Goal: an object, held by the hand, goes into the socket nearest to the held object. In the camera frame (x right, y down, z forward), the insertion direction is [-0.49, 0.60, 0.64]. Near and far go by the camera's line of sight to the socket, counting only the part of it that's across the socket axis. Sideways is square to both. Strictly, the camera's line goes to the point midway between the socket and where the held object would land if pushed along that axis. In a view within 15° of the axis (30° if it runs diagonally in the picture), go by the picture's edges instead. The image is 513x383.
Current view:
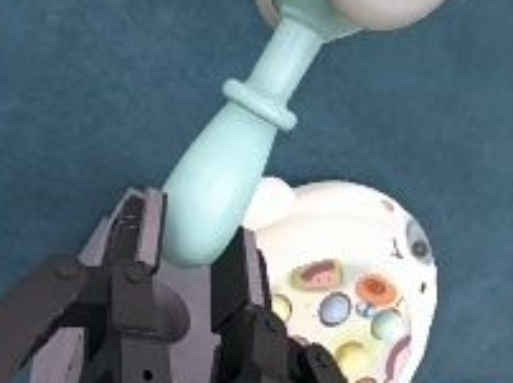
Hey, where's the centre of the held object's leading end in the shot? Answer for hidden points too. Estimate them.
[168, 262]
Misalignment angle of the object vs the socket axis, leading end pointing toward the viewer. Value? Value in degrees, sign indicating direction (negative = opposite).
17
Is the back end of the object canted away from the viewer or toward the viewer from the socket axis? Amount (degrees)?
away, 17°
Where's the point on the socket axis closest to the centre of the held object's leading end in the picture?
[196, 267]
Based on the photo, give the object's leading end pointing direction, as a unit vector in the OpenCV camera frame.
[-0.47, 0.81, 0.36]
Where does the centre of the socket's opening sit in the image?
[157, 309]
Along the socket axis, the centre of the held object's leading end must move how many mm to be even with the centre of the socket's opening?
34.0 mm
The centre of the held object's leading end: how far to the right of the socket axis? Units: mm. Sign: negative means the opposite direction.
-9.6
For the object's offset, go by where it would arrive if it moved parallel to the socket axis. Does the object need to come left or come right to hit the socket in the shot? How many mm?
Right, 9.6 mm
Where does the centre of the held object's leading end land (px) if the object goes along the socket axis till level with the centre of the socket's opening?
[131, 306]
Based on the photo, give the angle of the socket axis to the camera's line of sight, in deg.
43°
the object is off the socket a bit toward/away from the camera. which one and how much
toward, 9.0 mm
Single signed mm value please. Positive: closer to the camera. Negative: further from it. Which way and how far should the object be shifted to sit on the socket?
-9.0
